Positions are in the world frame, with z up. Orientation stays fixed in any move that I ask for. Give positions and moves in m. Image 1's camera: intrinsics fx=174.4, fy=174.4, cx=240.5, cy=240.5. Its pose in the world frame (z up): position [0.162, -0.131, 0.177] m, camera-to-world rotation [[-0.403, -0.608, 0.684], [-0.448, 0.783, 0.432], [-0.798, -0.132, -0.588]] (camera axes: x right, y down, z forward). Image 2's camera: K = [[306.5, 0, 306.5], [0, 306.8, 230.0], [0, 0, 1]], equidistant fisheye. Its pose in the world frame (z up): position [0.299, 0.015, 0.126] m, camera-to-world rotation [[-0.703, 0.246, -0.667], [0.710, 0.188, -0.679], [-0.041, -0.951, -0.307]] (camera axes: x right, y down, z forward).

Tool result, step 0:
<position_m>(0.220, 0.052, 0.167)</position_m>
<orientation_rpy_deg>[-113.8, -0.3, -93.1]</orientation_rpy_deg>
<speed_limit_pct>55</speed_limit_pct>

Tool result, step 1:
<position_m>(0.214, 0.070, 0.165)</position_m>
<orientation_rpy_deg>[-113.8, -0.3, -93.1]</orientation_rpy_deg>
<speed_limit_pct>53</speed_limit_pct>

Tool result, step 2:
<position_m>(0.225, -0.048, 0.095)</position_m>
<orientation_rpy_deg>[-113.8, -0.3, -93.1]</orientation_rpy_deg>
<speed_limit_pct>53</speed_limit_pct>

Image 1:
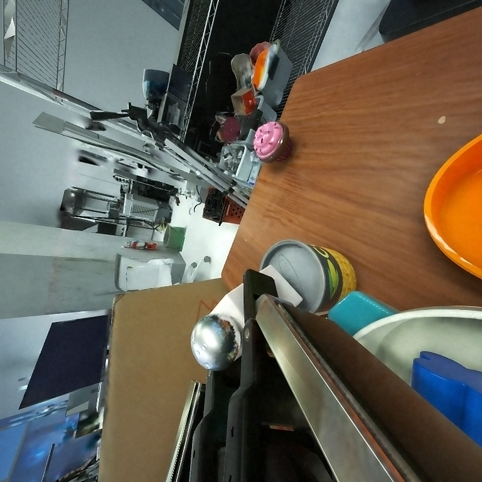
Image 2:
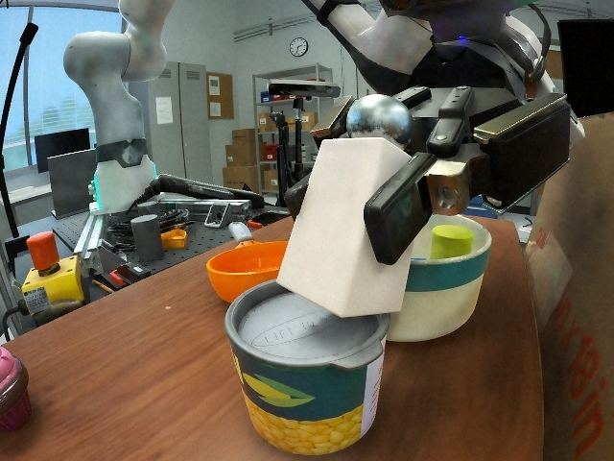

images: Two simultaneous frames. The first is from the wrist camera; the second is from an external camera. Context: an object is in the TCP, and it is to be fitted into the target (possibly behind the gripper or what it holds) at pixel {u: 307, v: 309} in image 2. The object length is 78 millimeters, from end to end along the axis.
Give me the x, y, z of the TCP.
(0.225, -0.048, 0.095)

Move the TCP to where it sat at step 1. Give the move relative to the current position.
(-0.011, 0.118, 0.070)

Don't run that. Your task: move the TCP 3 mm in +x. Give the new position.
(0.228, -0.048, 0.095)

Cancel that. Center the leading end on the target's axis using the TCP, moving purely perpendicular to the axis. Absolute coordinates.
(0.229, -0.061, 0.095)

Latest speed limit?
53%
